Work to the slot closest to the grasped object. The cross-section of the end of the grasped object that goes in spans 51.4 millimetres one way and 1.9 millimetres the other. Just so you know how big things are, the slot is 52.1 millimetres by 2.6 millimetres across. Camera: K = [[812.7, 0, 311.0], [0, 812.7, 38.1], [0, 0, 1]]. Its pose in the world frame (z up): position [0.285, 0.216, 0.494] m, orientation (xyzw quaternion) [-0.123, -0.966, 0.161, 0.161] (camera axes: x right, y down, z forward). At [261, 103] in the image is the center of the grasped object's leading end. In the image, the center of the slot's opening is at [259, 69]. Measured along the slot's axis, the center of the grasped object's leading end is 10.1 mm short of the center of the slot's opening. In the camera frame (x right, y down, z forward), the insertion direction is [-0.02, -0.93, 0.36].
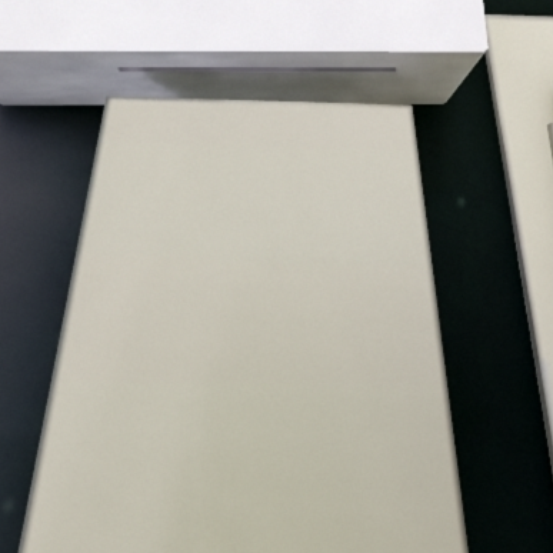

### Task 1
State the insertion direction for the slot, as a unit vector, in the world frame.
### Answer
[-0.28, -0.96, 0.00]
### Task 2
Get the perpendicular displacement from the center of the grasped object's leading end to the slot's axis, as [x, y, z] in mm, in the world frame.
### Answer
[-2.1, 0.6, -11.4]
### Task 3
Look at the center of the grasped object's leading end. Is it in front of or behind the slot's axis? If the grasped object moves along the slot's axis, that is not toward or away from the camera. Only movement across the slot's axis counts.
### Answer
in front
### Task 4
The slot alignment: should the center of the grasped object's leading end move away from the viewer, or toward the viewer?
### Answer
away
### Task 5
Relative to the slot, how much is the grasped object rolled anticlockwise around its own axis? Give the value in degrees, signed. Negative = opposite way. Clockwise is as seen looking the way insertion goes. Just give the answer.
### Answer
-1
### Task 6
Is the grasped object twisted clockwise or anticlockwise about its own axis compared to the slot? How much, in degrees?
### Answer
1° clockwise
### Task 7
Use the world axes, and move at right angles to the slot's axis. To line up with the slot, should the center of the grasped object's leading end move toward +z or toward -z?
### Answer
-z
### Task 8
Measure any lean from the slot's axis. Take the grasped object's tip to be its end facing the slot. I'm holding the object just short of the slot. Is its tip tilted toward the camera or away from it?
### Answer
Away from the camera.
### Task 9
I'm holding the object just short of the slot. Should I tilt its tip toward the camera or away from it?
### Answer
Toward the camera.
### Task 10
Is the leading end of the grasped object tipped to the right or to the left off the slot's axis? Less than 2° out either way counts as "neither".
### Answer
neither
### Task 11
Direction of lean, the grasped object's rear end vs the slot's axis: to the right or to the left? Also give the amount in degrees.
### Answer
1° left
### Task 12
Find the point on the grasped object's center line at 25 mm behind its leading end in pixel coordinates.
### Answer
[257, 237]
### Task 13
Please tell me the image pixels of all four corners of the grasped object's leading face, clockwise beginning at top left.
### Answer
[106, 95], [411, 105], [410, 111], [107, 102]
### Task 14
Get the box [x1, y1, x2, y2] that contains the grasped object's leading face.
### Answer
[106, 95, 411, 111]
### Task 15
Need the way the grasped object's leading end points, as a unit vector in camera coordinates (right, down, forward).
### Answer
[-0.02, -0.74, 0.67]
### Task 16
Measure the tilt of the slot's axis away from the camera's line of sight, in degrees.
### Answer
71
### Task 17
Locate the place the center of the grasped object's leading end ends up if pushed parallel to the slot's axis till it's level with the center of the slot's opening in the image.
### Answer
[260, 47]
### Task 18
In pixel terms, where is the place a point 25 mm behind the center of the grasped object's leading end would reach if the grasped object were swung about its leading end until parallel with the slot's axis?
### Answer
[261, 255]
